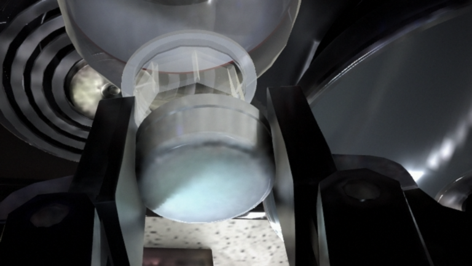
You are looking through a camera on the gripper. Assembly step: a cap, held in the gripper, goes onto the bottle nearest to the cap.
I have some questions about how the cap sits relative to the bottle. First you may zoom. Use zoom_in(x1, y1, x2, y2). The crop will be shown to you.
zoom_in(40, 0, 300, 260)
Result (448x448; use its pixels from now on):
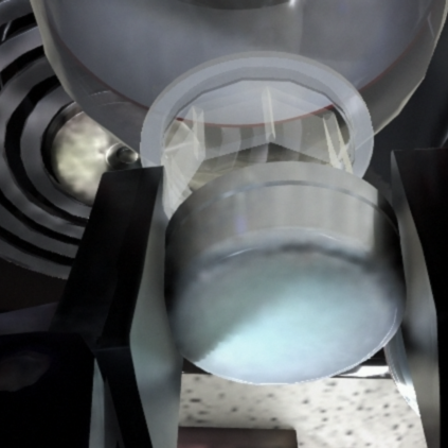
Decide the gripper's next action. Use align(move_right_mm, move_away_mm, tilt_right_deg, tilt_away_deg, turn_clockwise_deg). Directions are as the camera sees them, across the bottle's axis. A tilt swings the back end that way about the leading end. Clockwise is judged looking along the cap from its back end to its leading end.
align(-1.9, -5.2, 1, 0, 0)
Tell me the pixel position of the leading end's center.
(281, 245)
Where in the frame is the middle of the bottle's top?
(261, 207)
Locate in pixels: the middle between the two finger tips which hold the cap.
(283, 229)
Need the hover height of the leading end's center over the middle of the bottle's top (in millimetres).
1.5
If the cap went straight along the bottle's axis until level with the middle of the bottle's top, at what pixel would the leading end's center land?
(280, 235)
